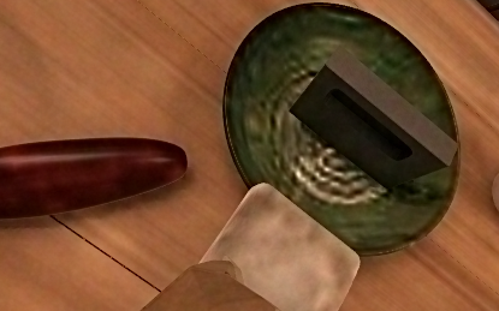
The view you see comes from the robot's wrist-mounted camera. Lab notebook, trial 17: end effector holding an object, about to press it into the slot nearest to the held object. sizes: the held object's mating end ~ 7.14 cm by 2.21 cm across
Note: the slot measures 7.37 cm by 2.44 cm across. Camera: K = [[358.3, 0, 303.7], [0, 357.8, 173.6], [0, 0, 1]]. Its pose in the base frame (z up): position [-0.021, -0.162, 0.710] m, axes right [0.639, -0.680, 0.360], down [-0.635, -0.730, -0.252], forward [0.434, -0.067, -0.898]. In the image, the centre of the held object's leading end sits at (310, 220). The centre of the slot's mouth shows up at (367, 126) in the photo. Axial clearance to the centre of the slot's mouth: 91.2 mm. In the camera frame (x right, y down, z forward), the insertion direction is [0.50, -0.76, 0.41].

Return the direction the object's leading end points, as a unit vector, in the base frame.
[0.98, 0.19, 0.01]

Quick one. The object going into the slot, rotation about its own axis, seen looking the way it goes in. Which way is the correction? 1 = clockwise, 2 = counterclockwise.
2

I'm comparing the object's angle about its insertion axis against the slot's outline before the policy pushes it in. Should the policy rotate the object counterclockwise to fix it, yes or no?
Yes.

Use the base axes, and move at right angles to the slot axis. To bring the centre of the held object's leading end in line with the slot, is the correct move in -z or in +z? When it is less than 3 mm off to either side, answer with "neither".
-z

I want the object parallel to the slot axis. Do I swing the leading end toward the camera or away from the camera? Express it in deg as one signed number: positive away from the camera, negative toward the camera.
+0.5

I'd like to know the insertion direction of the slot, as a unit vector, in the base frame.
[0.98, 0.19, 0.00]

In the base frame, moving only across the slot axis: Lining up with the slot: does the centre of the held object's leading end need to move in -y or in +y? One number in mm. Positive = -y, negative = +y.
+7

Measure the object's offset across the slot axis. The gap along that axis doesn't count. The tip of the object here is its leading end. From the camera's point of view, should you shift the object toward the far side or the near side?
The far side

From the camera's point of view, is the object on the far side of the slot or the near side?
The near side
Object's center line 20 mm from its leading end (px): (291, 252)
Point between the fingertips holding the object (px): (254, 307)
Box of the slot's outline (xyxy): [324, 88, 411, 160]
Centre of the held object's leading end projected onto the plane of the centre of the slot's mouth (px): (380, 104)
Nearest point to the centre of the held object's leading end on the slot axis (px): (303, 233)
